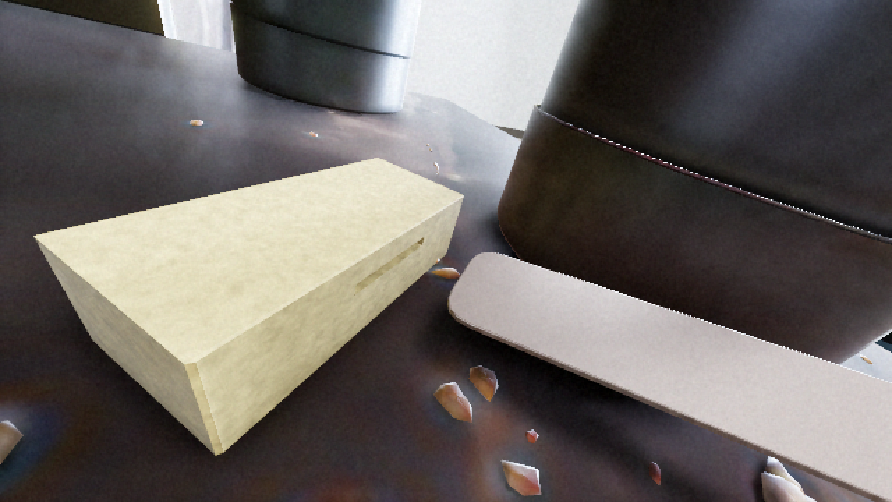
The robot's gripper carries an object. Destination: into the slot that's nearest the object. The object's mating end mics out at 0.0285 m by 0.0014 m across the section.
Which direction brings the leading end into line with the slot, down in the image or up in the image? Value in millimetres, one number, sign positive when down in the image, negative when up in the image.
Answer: 5.0
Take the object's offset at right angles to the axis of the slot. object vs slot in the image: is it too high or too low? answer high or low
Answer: high
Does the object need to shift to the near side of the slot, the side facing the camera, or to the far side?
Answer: near
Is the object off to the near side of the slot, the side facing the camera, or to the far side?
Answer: far
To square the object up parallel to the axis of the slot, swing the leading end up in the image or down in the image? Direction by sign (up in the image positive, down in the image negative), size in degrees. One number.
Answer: 7
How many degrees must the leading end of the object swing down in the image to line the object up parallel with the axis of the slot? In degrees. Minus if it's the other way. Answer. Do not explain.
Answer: -7
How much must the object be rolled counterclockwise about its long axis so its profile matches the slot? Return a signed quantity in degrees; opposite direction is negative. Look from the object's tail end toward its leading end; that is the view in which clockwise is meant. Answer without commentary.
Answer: -8
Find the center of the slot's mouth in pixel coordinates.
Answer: (394, 261)
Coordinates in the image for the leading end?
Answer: (460, 276)
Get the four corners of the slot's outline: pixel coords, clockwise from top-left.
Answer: (355, 284), (424, 236), (422, 245), (354, 295)
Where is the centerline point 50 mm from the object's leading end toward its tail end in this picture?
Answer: (675, 355)
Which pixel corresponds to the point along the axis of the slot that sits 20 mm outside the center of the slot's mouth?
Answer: (460, 297)
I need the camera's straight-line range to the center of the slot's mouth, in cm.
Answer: 8.2 cm
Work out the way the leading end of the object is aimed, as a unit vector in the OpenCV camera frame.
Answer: [-0.91, -0.32, 0.28]
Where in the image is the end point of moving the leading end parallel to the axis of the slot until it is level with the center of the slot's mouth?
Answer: (406, 247)
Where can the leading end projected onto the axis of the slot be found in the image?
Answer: (450, 292)
